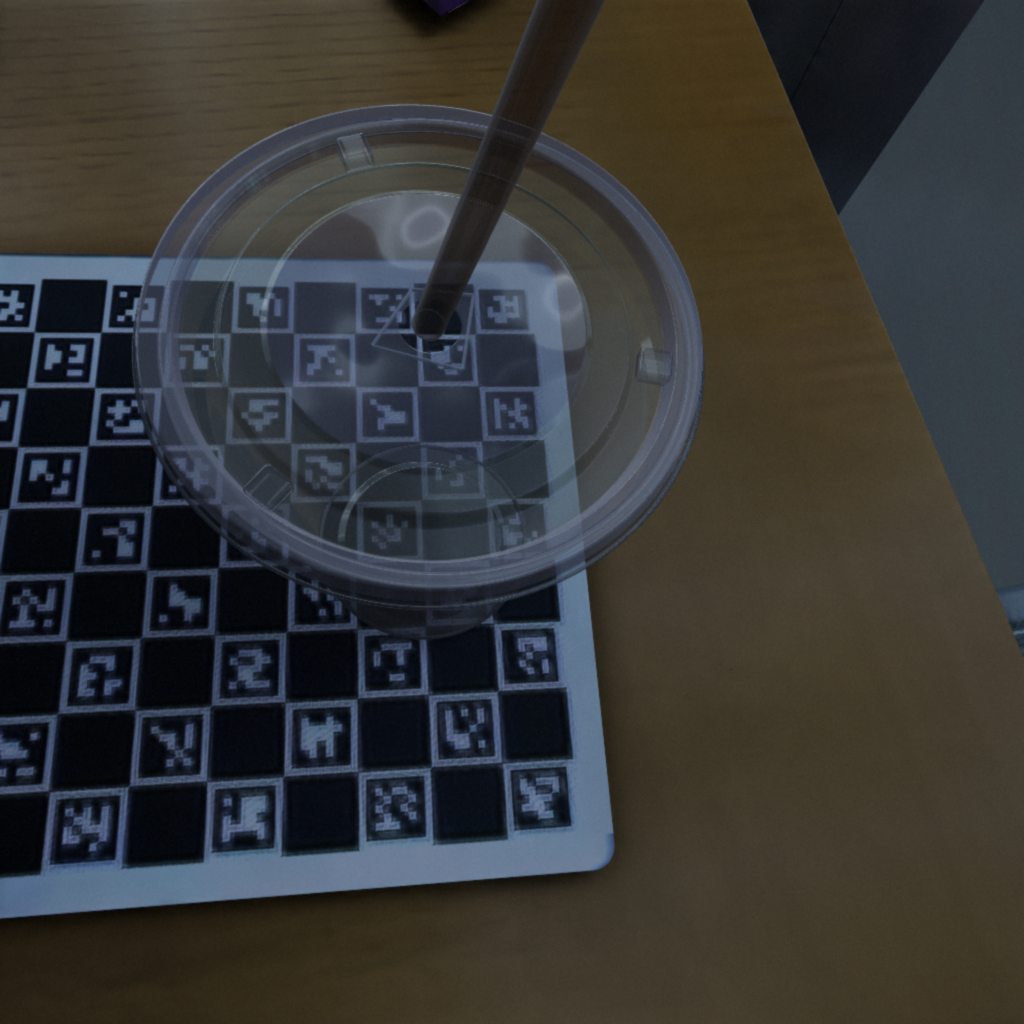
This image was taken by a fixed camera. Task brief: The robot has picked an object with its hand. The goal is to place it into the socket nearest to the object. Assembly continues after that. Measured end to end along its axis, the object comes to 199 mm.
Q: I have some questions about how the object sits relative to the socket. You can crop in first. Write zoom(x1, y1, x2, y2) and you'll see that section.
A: zoom(310, 180, 540, 410)
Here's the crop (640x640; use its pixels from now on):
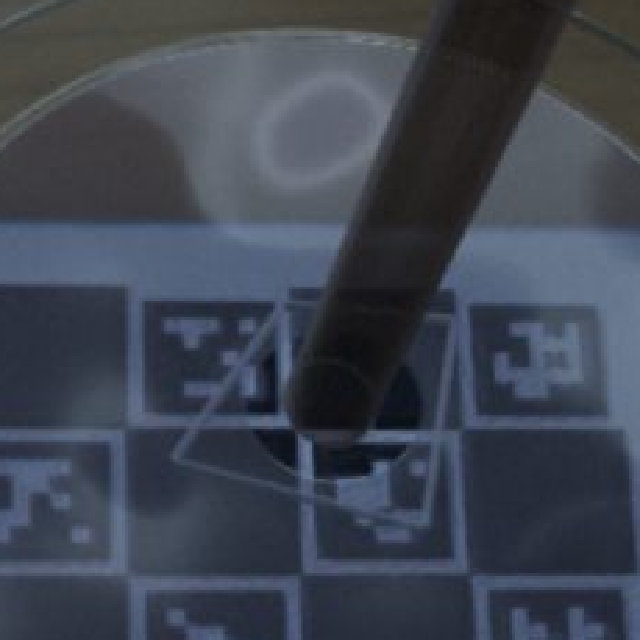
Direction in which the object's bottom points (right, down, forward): [-0.27, 0.21, 0.94]
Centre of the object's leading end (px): [329, 403]
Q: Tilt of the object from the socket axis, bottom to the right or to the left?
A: Left
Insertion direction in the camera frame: [-0.12, 0.37, 0.92]
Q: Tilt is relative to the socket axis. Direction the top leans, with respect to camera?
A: Toward the camera.
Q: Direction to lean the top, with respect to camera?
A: Away from the camera.
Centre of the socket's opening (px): [329, 418]
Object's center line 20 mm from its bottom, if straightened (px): [341, 195]
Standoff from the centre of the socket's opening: 1 mm
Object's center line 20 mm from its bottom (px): [395, 252]
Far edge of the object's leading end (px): [333, 359]
